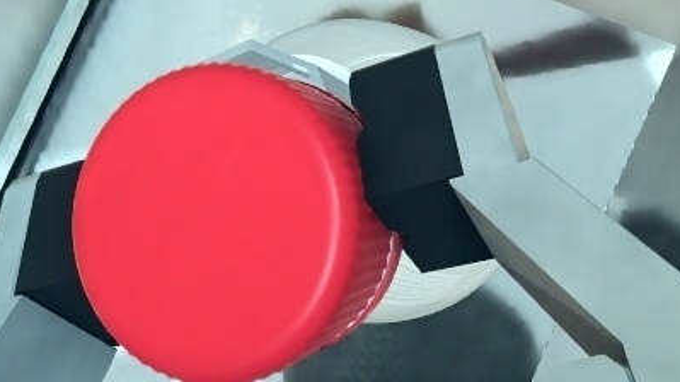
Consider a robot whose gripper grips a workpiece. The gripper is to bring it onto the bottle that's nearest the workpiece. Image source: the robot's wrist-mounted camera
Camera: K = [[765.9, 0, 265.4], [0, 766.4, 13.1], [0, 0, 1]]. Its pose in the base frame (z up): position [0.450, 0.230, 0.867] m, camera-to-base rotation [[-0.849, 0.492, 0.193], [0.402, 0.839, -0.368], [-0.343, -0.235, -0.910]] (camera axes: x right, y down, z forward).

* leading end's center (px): [275, 212]
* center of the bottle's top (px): [246, 137]
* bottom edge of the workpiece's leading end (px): [259, 350]
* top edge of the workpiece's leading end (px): [289, 81]
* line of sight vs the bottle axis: 22 degrees
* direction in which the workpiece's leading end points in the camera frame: [0.34, 0.21, 0.91]
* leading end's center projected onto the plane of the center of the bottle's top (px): [285, 212]
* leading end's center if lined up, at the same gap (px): [234, 134]

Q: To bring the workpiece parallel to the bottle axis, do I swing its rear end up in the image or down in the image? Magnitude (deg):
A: up, 1 degree

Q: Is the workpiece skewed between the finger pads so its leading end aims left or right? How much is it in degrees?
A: left, 2 degrees

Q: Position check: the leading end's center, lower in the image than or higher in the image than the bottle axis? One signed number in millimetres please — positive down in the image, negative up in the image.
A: 8.6

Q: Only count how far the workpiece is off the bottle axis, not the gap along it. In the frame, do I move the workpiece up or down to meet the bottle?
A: up

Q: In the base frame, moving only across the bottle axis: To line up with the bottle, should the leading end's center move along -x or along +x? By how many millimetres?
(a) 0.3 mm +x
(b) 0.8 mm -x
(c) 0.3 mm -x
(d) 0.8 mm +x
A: d

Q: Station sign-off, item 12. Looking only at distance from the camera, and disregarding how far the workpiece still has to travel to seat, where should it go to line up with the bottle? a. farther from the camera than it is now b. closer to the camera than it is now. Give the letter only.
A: a

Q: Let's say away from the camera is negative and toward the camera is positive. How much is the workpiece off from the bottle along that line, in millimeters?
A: +6.5 mm

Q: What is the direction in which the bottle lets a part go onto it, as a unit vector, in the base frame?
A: [0.00, 0.00, -1.00]
